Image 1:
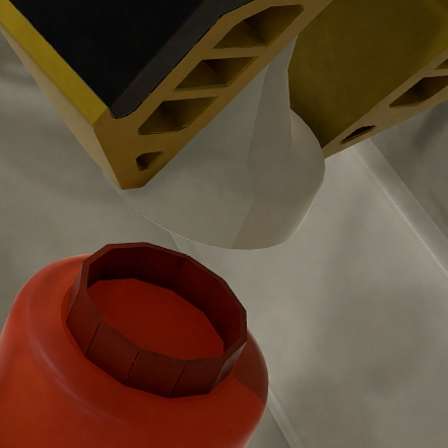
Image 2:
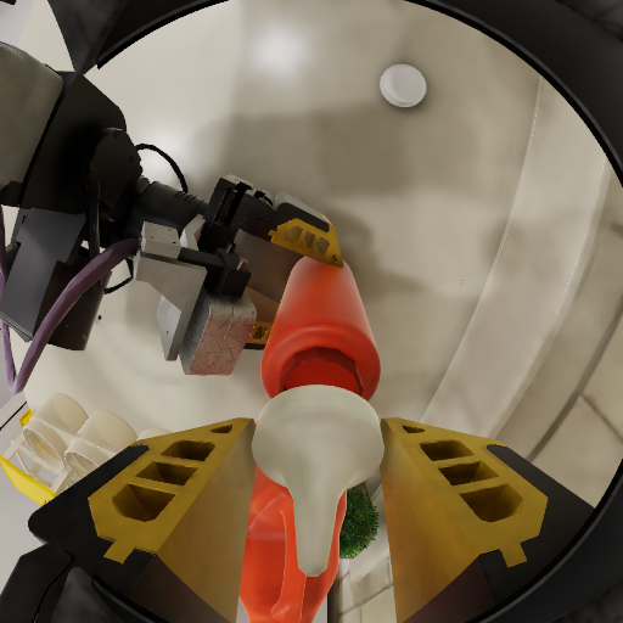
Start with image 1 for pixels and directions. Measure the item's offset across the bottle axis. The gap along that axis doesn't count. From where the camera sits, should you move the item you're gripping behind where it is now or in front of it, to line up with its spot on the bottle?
In front
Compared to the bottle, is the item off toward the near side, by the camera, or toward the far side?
Toward the far side, 2 mm.
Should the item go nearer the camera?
Yes
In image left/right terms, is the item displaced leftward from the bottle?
Yes
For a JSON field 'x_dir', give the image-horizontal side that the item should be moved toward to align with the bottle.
right
